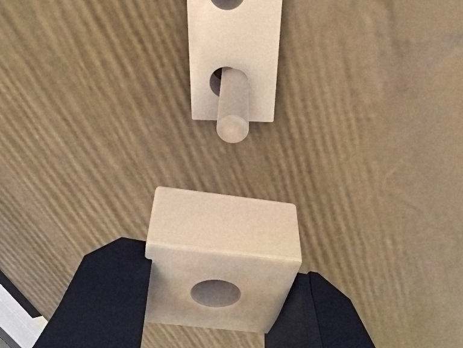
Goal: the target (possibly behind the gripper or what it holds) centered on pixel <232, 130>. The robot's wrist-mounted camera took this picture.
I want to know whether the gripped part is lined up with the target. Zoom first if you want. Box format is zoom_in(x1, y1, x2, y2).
zoom_in(50, 70, 320, 340)
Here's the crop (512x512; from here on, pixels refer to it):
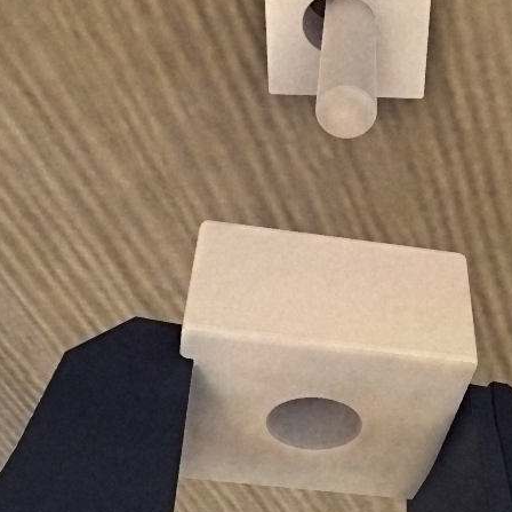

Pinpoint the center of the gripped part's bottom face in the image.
[317, 315]

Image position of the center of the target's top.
[346, 114]

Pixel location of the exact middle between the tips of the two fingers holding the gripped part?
[311, 407]

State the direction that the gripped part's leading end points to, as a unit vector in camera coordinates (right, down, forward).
[0.01, -0.70, 0.72]

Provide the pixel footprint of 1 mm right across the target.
6.7

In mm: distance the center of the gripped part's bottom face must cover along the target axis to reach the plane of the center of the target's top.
36 mm

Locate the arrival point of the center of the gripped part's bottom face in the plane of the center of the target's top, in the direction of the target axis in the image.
[327, 158]

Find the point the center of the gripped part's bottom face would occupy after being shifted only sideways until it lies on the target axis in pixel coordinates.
[340, 266]

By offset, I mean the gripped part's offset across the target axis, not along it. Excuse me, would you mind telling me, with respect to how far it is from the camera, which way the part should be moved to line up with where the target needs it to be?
Nearer the camera

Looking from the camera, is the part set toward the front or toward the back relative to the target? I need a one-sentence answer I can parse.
It is set toward the back.

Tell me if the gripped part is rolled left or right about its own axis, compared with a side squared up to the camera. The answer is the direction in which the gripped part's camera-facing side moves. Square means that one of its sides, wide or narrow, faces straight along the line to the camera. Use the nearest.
Right

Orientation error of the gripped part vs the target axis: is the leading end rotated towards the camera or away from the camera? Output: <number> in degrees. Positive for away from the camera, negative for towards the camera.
-10

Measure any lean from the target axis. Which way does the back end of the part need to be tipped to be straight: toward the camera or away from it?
The back end needs to be tipped toward the camera.

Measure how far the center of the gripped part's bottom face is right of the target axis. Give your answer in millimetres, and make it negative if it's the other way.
-2

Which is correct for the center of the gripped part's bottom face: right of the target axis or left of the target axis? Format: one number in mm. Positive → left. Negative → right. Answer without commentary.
2

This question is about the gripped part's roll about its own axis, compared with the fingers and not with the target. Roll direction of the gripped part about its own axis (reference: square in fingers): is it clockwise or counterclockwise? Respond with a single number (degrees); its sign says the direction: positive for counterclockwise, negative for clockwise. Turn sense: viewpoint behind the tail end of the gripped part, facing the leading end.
6
